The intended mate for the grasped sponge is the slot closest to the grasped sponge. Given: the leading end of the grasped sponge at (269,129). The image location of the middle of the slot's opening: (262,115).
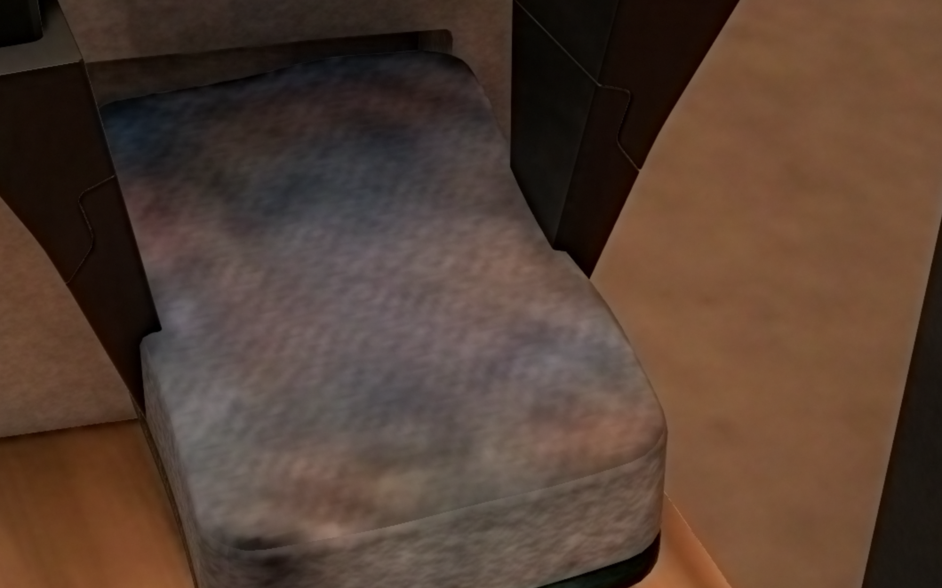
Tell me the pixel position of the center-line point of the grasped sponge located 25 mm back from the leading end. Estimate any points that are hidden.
(306,214)

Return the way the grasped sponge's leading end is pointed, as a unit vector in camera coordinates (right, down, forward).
[-0.32, -0.59, 0.74]

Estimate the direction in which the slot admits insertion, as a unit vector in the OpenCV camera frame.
[-0.32, -0.55, 0.77]

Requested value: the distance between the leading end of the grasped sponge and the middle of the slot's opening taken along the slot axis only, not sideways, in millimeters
4.8

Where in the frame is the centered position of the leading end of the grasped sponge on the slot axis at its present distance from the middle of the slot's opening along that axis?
(268,130)

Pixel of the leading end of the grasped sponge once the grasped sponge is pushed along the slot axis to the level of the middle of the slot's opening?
(263,115)

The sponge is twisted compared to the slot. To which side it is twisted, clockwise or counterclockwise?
Counterclockwise

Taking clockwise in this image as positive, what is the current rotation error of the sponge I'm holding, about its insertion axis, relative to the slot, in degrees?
-5°

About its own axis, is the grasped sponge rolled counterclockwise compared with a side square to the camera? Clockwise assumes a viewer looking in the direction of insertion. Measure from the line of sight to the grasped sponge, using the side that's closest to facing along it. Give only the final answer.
no

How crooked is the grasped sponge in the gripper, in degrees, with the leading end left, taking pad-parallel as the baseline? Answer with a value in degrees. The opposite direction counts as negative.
0

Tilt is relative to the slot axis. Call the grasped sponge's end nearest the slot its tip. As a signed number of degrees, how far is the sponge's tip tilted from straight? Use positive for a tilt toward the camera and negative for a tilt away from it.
+3°

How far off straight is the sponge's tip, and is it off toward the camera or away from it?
3°, toward the camera

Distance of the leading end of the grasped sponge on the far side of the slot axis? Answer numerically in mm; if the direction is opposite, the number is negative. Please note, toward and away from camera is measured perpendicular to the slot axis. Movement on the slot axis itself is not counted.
-0.1

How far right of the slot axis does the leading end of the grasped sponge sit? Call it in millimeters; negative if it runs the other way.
0.2
